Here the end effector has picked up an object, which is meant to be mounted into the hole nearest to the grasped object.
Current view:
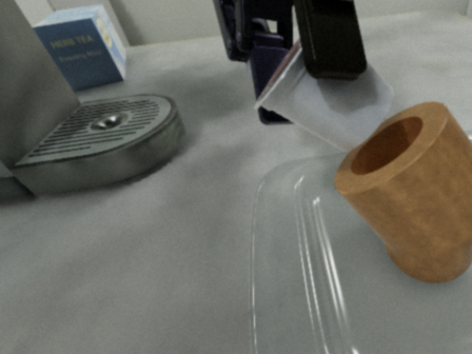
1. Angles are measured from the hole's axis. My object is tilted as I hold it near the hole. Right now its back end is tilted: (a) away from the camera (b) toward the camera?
b
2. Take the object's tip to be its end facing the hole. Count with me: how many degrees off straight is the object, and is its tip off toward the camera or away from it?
7.5 degrees, away from the camera.
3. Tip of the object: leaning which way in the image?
Right
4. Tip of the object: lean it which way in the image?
Left
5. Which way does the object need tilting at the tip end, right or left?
Left
